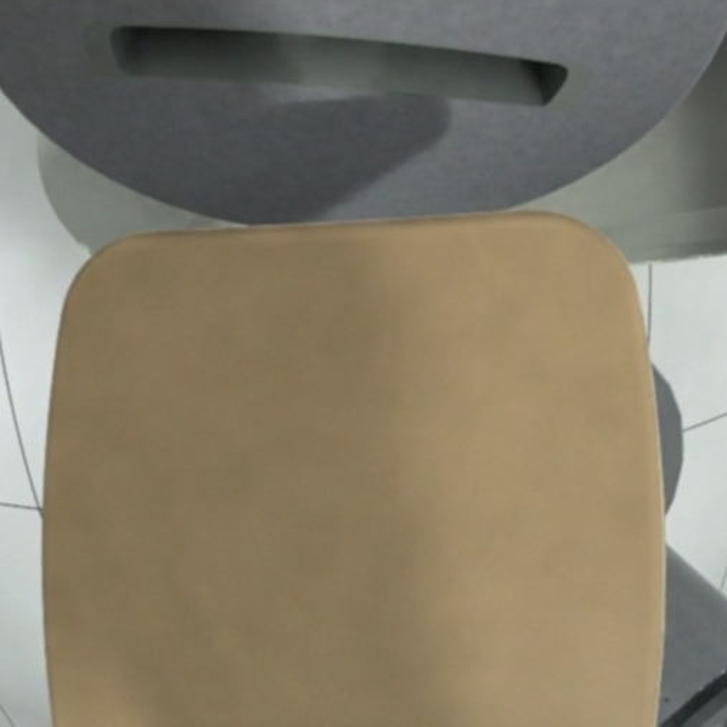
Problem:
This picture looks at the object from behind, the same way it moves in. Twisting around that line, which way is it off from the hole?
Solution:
Counterclockwise.

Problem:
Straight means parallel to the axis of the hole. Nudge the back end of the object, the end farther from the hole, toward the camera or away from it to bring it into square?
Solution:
Toward the camera

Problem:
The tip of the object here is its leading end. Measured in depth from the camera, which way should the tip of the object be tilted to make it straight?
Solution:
Away from the camera

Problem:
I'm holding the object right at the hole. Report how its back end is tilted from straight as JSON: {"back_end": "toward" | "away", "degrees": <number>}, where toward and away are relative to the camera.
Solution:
{"back_end": "away", "degrees": 3}

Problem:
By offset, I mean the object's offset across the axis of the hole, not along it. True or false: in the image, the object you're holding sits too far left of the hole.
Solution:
True

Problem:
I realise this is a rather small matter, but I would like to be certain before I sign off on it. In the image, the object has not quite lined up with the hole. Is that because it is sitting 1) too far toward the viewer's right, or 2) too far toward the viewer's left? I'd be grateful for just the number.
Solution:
2

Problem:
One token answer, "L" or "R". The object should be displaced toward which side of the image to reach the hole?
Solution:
R
